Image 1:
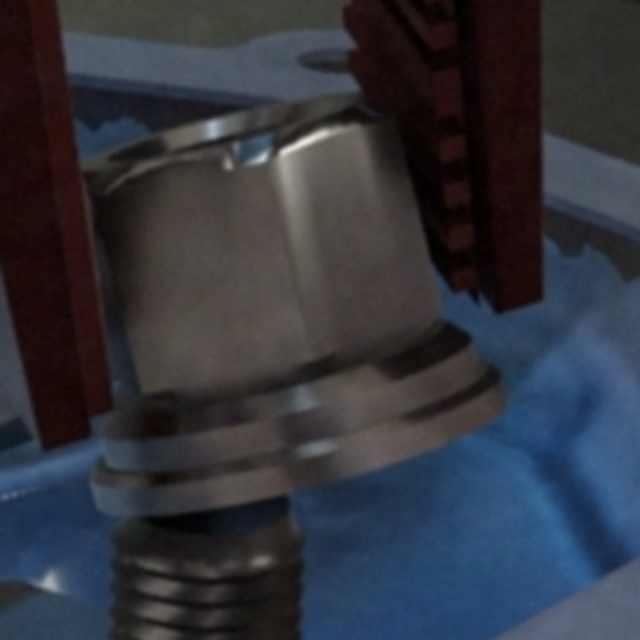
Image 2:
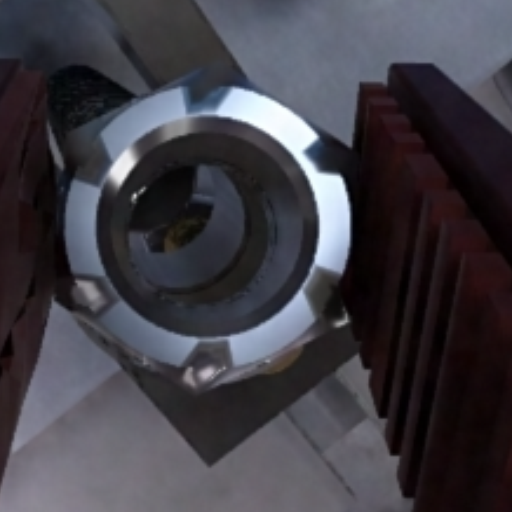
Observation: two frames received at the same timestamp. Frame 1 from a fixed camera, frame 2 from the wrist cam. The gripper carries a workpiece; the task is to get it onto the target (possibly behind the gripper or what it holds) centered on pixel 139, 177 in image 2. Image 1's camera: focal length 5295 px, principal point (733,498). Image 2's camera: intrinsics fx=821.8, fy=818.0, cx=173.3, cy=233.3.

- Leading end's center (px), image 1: (303,452)
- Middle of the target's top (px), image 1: (208,502)
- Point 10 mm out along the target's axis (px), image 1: (211,380)
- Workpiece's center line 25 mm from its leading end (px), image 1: (220,131)
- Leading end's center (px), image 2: (198,234)
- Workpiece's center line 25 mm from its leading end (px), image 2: (207,226)
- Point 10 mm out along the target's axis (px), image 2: (154,196)
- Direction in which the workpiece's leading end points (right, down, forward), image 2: [0.00, 0.03, 1.00]
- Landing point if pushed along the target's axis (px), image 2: (188,221)
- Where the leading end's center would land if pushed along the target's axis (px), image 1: (301,521)
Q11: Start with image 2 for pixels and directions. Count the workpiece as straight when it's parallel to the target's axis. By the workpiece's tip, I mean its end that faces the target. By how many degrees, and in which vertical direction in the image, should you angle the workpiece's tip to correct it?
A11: 17° up
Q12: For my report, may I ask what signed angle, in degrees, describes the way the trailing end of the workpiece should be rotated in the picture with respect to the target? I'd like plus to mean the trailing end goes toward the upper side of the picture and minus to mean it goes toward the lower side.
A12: -17°
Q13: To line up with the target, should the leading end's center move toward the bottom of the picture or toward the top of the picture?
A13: Up
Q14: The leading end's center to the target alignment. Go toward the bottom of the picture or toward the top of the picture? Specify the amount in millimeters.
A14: Up, 5 mm
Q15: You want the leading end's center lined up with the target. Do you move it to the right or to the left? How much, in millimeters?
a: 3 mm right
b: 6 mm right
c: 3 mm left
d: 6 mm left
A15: d
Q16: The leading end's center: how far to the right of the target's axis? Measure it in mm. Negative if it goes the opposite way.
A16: +6
